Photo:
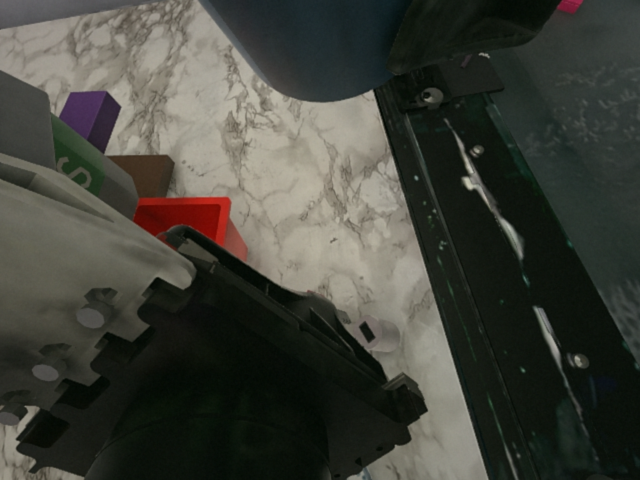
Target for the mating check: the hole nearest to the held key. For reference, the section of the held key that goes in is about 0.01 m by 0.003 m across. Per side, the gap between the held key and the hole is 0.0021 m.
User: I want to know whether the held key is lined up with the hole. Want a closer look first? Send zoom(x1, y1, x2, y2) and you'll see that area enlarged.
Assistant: zoom(320, 280, 420, 380)
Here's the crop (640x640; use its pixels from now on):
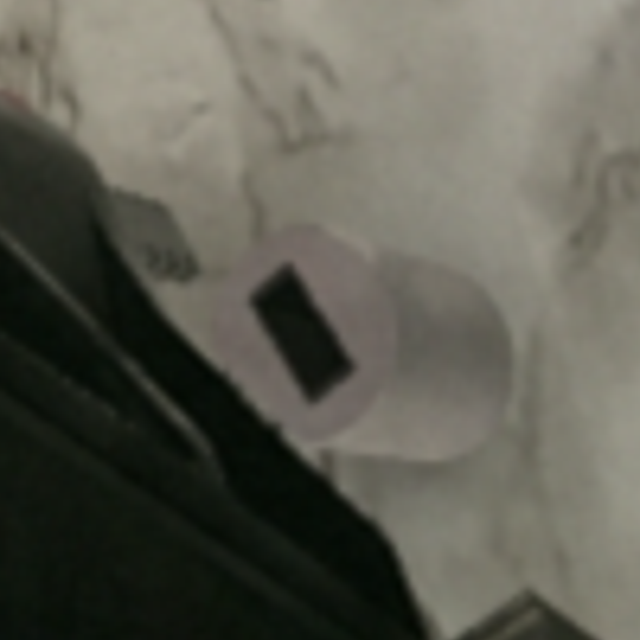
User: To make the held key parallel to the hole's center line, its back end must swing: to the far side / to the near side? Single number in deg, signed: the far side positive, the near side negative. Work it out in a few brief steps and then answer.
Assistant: If it were straight, the held key would be seen about 33° from end-on
It's seen about 32° from end-on
Its back end leans 33 - 32 = 1° to the near side, so its leading end points to the far side
Answer: 1
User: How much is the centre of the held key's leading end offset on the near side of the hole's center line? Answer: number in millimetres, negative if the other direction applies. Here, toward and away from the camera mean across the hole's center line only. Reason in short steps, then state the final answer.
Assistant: Leading end at (187, 247), hole at (299, 332)
Gap along the axis ≈ 33.1 mm
Pushed straight in, it lands at (321, 281)
Its miss has a component of 13.0 px to the near side
Scale that way ≈ 6.88 px/mm
Offset = 13.0 / 6.88 = 1.9 mm
Answer: 1.9
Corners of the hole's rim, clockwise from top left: (253, 303), (291, 270), (348, 363), (308, 396)
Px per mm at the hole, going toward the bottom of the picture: 8.0
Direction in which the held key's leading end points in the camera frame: [0.59, 0.35, 0.73]
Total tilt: 1°
